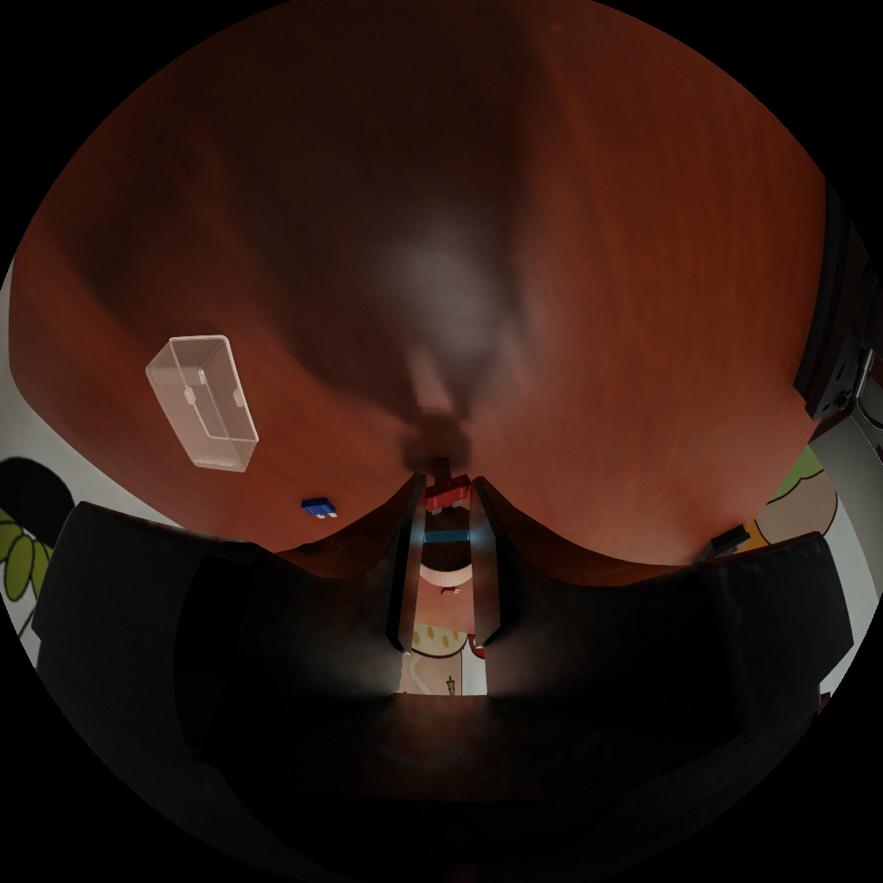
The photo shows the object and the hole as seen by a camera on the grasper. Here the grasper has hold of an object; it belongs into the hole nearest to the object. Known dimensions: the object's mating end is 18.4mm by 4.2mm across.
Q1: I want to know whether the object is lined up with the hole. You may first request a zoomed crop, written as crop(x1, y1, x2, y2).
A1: crop(400, 450, 500, 550)
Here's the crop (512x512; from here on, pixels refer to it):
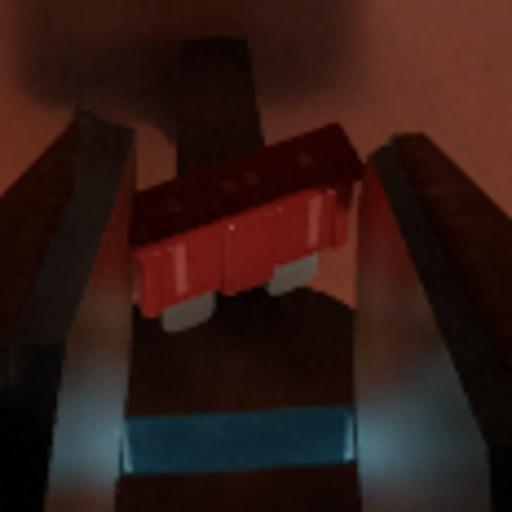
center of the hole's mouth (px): [237, 440]
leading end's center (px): [239, 305]
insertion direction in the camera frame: [0.03, 0.66, 0.75]
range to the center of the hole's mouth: 13.8 cm
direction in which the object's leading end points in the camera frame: [0.01, 0.66, 0.75]
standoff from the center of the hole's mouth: 0 mm
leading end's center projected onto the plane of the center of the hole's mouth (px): [239, 307]

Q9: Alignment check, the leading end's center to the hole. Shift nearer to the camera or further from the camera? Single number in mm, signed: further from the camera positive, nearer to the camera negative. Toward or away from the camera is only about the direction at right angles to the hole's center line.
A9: -13

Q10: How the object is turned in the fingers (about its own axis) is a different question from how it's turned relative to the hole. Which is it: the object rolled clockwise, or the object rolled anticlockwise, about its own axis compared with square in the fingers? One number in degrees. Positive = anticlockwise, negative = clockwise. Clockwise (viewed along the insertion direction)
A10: +24

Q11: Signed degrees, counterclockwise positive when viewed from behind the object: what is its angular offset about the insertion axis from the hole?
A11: +20

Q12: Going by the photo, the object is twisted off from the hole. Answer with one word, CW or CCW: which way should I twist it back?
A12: CW
